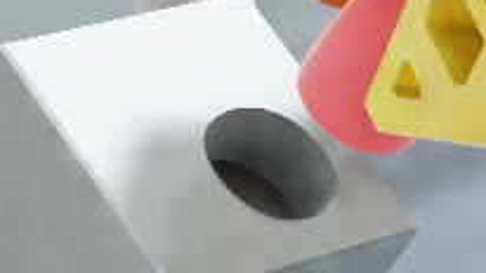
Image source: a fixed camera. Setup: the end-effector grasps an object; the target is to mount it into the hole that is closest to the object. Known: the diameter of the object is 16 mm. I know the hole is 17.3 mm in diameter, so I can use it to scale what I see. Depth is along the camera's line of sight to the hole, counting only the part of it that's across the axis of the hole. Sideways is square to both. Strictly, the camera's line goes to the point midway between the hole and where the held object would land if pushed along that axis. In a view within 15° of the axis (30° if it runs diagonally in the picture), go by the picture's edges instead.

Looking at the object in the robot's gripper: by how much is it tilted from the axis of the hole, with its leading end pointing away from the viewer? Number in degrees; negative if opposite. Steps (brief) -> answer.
If it were straight, the object would be seen about 51° from end-on
It's seen about 52° from end-on
Its back end leans 52 - 51 = 1° away from the viewer, so its leading end points toward the viewer
Answer: -1
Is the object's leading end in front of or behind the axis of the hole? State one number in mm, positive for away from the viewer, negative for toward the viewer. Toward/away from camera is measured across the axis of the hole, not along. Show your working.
Leading end at (355, 105), hole at (271, 162)
Gap along the axis ≈ 10.9 mm
Pushed straight in, it lands at (315, 163)
Its miss has a component of 24.5 px away from the viewer
Scale that way ≈ 5.35 px/mm
Offset = 24.5 / 5.35 = 4.6 mm
Answer: 4.6
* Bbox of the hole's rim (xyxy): [203, 107, 338, 220]
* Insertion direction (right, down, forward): [-0.45, 0.60, 0.66]
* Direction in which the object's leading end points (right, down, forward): [-0.45, 0.61, 0.65]
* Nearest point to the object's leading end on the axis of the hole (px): (310, 104)
